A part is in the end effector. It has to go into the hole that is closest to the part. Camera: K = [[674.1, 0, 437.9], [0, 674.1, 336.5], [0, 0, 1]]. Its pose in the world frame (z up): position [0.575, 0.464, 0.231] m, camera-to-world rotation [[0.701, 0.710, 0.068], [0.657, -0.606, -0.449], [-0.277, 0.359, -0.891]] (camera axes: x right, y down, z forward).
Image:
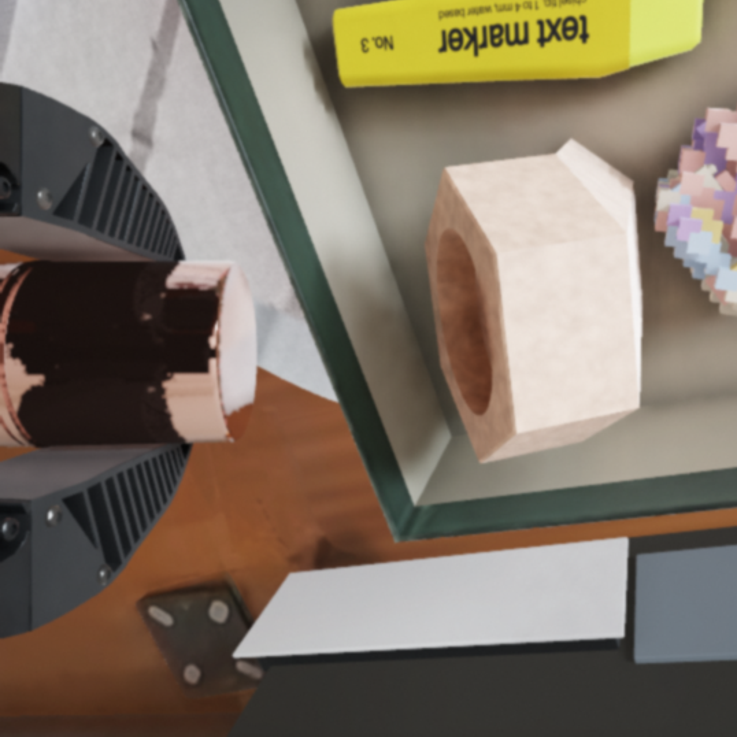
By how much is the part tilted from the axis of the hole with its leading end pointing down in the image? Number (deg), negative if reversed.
9
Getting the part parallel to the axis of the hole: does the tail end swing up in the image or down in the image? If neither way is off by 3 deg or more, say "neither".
down
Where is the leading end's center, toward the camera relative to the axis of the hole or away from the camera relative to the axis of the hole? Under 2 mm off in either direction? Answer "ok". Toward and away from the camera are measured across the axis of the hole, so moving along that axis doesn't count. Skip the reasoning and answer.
away
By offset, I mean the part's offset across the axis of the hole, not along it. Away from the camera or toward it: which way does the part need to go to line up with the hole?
toward
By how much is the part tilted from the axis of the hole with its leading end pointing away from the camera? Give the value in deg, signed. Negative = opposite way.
-8
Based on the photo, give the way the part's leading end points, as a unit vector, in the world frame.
[0.70, 0.63, -0.35]
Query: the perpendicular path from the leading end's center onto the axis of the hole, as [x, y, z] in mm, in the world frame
[2.3, 3.5, 7.0]
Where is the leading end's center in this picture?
(240, 351)
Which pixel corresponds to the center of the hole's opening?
(461, 322)
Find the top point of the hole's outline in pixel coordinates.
(445, 229)
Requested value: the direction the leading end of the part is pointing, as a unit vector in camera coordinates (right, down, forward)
[1.00, -0.01, 0.07]
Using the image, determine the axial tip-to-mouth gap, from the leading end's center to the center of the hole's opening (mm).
52.7 mm
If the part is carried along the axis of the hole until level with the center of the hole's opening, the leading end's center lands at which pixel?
(452, 315)
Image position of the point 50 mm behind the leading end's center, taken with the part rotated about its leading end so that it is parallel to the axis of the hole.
(11, 389)
